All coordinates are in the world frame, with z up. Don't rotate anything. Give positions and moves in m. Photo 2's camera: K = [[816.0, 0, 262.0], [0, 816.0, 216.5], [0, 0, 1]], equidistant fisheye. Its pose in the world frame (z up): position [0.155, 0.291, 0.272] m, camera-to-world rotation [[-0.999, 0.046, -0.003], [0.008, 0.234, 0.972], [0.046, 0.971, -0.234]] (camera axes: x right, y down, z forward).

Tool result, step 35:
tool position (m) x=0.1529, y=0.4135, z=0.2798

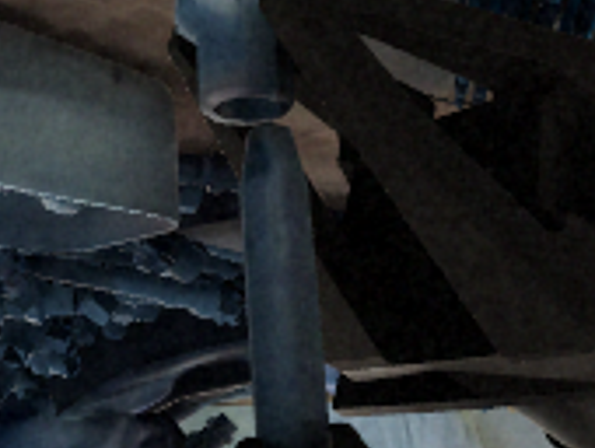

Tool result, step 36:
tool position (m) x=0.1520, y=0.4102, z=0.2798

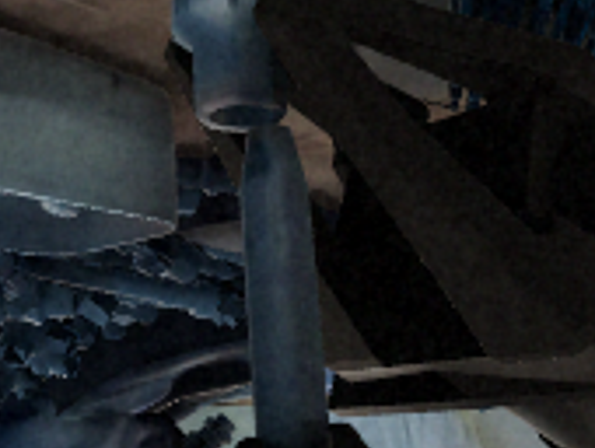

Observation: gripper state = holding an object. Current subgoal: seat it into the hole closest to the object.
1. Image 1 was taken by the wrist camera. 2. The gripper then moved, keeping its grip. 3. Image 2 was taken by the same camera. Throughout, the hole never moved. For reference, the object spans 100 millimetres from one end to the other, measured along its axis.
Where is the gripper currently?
x=0.1520, y=0.4102, z=0.2798

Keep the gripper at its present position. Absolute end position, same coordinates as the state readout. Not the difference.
x=0.1520, y=0.4102, z=0.2798
